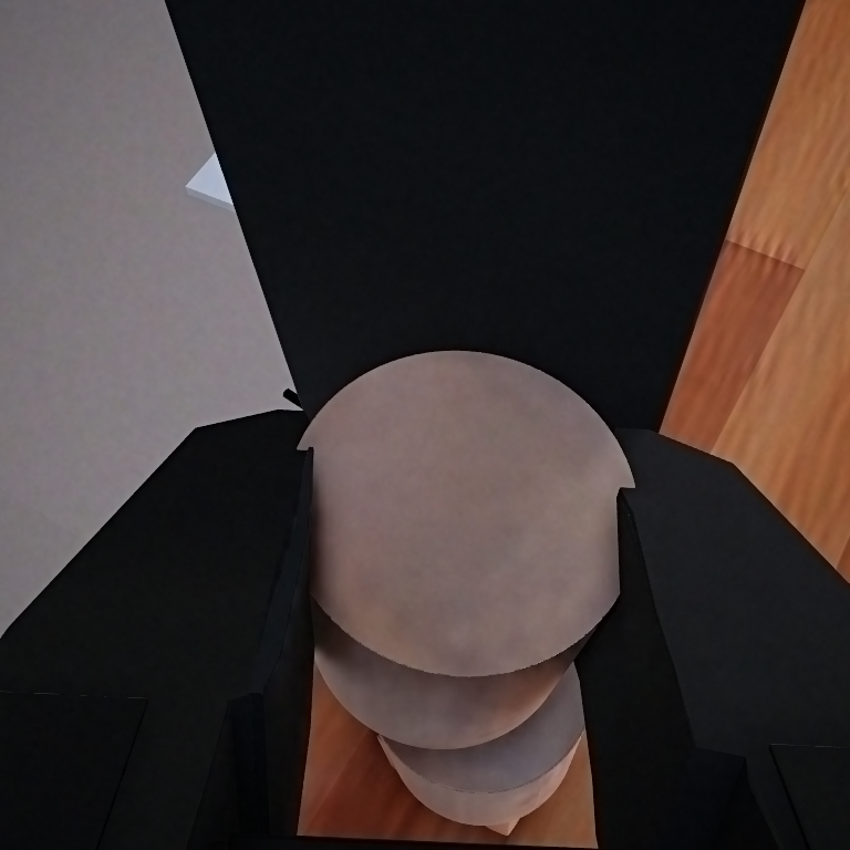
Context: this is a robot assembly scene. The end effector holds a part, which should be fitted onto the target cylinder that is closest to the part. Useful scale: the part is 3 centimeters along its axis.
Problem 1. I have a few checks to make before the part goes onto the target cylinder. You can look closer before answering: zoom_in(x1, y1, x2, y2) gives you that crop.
zoom_in(210, 380, 660, 830)
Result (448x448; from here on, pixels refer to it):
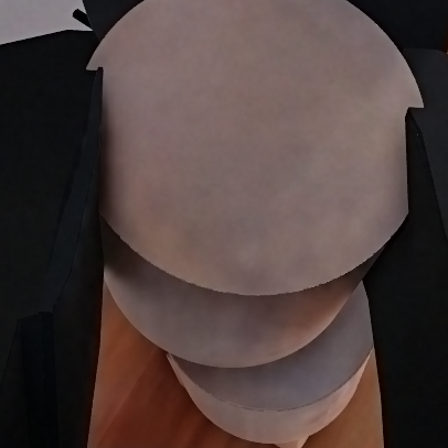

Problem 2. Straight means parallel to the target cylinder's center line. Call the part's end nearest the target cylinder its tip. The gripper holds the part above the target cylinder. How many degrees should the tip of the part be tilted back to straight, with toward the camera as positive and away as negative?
+1.5°

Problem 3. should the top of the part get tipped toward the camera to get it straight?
no

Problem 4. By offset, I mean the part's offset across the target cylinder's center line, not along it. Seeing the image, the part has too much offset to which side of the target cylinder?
The left

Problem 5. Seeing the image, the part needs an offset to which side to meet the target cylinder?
The right

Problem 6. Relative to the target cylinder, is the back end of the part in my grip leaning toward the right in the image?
Yes

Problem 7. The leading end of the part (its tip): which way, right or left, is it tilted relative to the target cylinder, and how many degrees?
Left, 6.0°

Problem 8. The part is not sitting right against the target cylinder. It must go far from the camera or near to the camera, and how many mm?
Near to the camera, by 1.2 mm.
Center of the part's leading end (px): (229, 231)
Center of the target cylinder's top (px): (268, 290)
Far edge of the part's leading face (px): (220, 112)
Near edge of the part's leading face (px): (239, 367)
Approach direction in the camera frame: [0.06, 0.50, 0.86]
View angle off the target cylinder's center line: 15.2°
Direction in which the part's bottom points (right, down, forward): [-0.05, 0.48, 0.87]
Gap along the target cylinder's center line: 20.8 mm
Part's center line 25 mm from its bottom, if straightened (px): (216, 136)
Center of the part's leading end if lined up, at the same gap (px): (266, 238)
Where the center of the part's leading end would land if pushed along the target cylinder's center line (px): (236, 284)
